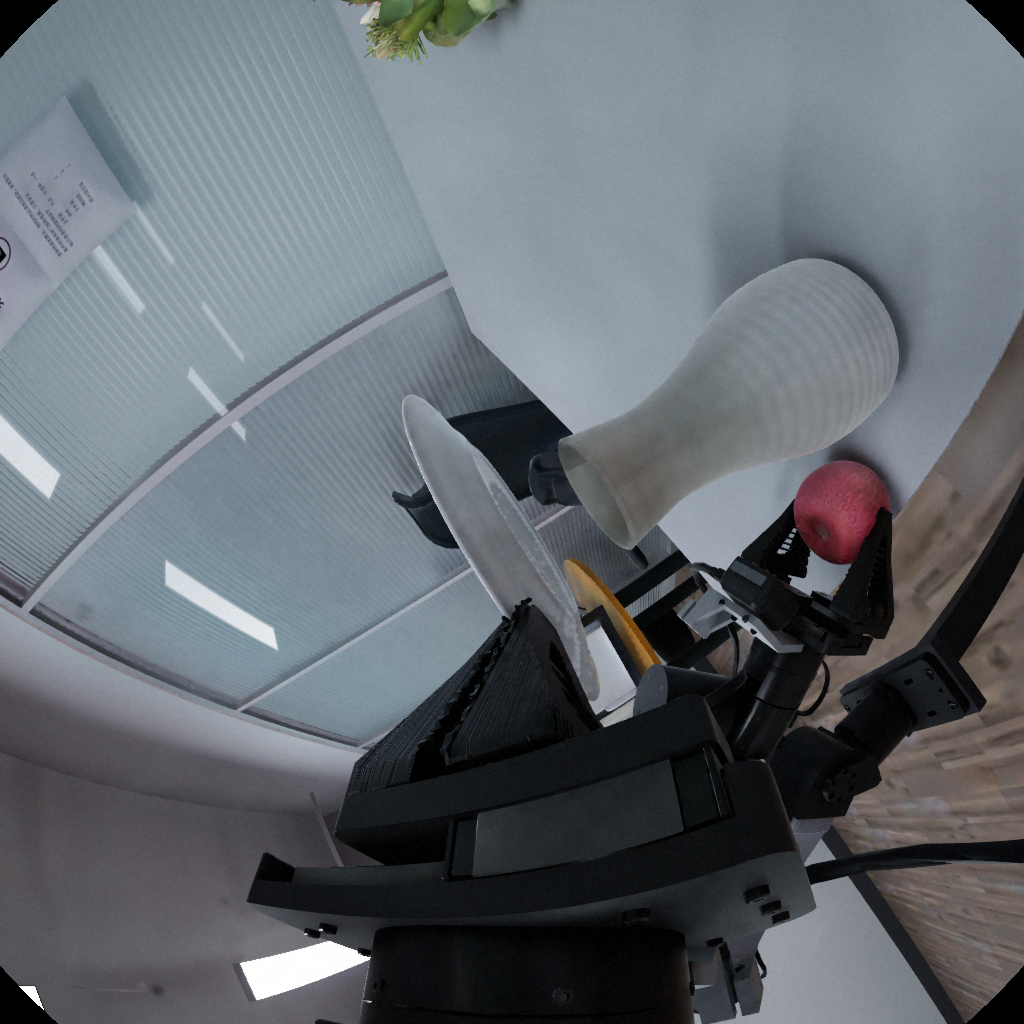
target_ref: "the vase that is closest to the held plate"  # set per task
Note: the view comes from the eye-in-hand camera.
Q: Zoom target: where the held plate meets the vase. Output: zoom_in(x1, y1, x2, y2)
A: zoom_in(390, 360, 750, 720)
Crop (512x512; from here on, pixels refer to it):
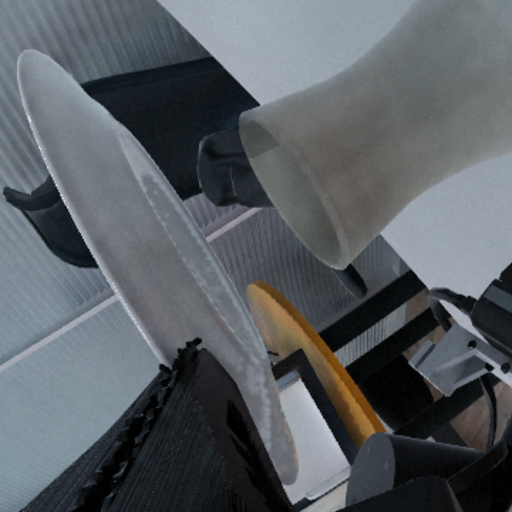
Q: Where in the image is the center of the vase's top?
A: [289, 193]
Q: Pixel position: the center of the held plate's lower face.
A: [195, 244]
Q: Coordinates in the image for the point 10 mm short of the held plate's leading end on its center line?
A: [168, 261]
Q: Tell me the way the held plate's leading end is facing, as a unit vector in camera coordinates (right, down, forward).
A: [0.84, -0.53, -0.11]
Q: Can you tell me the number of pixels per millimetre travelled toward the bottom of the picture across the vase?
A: 3.2
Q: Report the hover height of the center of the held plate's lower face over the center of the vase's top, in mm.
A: 33.9 mm
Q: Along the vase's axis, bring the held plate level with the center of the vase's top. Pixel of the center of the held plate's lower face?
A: [284, 187]
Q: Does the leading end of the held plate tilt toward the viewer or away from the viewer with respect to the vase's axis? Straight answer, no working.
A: Toward
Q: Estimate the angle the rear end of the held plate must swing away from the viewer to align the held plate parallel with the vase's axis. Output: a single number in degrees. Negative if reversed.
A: -10
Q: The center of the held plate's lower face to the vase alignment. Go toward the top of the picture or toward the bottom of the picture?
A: Down
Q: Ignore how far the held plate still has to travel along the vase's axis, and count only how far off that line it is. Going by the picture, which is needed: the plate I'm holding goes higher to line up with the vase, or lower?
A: lower
